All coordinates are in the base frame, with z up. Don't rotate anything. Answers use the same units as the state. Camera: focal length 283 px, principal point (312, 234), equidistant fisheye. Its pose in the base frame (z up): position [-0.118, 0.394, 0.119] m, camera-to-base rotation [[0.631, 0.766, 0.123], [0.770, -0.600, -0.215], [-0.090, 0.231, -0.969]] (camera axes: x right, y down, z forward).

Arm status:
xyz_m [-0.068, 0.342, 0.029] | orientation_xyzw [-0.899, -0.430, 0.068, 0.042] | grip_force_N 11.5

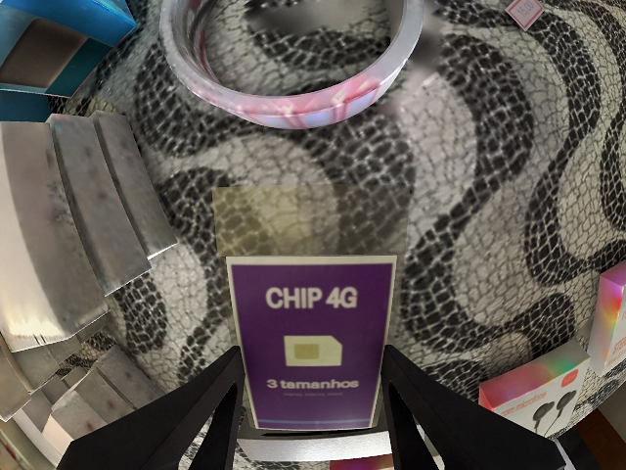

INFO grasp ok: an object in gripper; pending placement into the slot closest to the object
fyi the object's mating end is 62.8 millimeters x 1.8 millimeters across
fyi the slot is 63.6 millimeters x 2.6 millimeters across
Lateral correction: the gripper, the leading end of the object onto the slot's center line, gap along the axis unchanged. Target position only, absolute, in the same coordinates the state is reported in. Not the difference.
[-0.070, 0.339, 0.020]

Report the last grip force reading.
11.5 N
